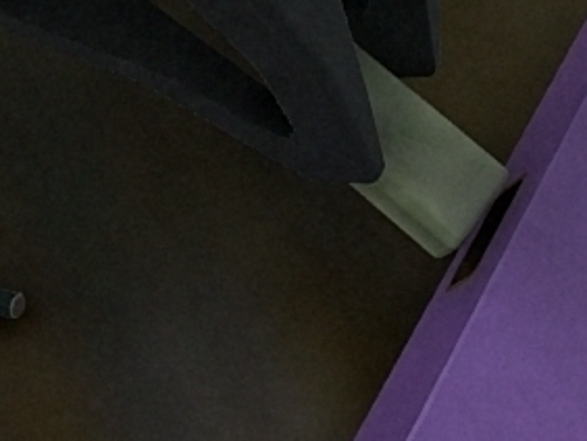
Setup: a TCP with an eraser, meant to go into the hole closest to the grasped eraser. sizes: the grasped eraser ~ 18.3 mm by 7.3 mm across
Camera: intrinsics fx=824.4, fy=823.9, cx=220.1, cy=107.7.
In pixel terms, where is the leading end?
(476, 217)

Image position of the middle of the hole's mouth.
(486, 232)

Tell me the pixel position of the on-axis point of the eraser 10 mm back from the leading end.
(427, 176)

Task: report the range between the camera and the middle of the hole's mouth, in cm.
14.3 cm

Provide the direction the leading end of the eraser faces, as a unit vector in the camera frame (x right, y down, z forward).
[0.75, 0.65, -0.15]

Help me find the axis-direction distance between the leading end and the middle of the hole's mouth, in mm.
3.1

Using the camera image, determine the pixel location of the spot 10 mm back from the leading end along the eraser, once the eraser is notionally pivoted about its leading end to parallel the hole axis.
(424, 180)

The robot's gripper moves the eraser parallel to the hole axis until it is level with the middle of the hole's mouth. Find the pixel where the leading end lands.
(492, 228)

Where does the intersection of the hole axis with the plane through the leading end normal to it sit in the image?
(470, 220)

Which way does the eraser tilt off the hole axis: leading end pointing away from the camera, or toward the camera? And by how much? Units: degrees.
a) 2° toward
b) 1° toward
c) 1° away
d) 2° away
a

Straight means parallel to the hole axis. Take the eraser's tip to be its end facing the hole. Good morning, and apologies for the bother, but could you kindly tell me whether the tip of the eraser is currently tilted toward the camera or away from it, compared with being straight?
Toward

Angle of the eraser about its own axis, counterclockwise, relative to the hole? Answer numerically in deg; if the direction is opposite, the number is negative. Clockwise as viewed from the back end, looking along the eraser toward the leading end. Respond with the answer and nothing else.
0

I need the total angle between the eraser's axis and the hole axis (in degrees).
6
